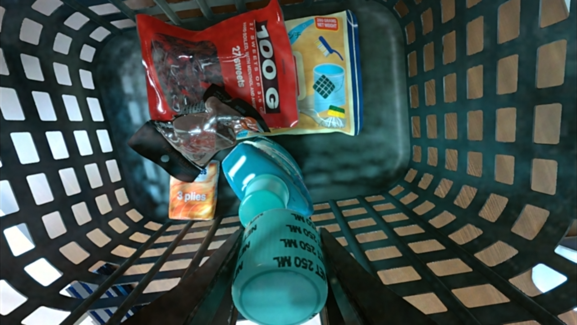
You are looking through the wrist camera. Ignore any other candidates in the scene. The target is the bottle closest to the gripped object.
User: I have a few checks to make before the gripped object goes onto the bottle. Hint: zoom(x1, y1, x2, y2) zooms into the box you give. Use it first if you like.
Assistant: zoom(220, 175, 370, 325)
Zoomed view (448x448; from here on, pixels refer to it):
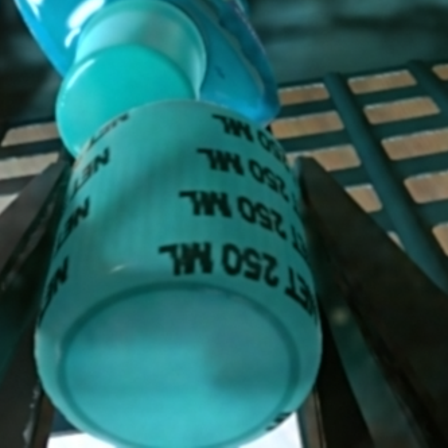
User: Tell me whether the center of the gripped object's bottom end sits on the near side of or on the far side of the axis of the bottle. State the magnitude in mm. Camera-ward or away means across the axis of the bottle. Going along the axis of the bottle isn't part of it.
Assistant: Far side, 4.6 mm
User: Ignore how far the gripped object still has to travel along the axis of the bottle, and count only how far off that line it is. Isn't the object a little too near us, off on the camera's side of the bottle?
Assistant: No
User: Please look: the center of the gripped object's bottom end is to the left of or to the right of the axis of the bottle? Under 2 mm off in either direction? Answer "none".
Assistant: Right
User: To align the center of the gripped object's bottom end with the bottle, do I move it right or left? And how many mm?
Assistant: Left, 10.5 mm
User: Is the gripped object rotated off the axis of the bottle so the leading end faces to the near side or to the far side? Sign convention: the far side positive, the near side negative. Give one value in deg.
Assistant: -11
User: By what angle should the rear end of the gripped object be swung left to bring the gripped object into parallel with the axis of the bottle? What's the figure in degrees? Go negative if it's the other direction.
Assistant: 1
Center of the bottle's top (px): (126, 115)
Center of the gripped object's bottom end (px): (183, 189)
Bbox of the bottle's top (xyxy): [55, 47, 197, 181]
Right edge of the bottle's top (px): (197, 124)
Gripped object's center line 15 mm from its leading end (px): (180, 271)
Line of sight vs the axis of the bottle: 24 degrees
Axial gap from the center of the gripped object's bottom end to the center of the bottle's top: 13.1 mm
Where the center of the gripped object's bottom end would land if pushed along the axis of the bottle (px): (184, 148)
